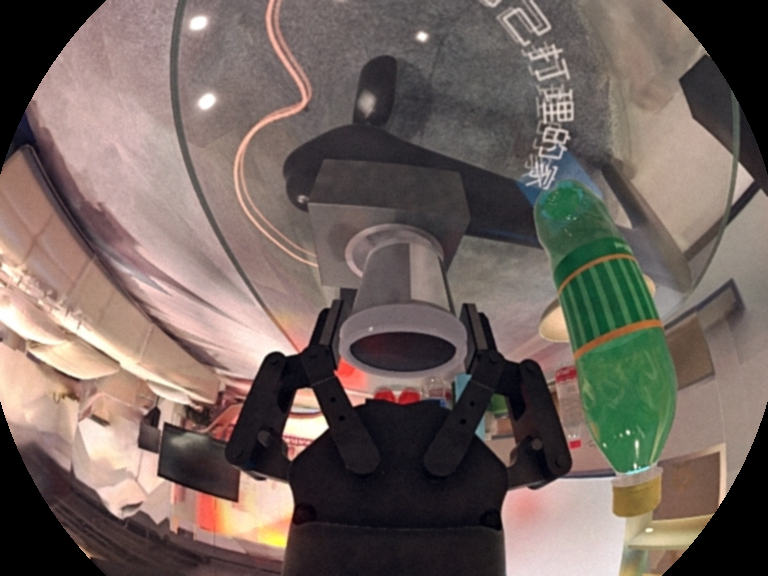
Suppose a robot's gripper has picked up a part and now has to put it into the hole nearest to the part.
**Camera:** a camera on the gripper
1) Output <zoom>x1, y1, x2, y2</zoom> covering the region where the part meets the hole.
<zoom>280, 140, 550, 410</zoom>
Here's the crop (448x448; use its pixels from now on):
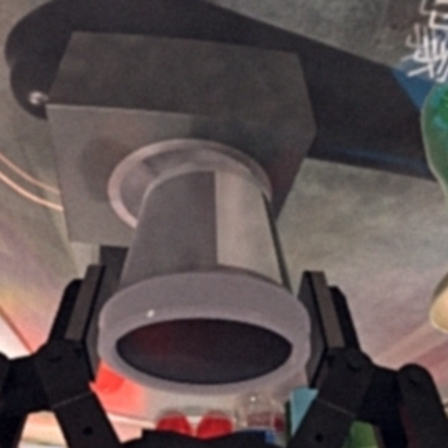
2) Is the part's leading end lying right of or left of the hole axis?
Right
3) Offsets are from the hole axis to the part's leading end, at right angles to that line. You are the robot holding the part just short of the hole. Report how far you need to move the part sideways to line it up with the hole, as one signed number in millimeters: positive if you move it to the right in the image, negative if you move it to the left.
-7.1 mm
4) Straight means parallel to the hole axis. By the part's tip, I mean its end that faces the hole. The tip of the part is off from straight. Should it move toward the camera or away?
toward
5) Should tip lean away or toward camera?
toward
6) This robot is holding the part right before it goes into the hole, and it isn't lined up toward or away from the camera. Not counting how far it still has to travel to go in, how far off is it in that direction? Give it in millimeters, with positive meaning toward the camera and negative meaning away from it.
+4.0 mm
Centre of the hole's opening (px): (189, 197)
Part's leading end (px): (206, 205)
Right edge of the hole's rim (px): (259, 199)
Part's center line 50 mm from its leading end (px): (204, 312)
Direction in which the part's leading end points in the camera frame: [0.06, -0.79, 0.61]
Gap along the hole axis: 7.0 mm
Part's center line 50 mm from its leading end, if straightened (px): (205, 318)
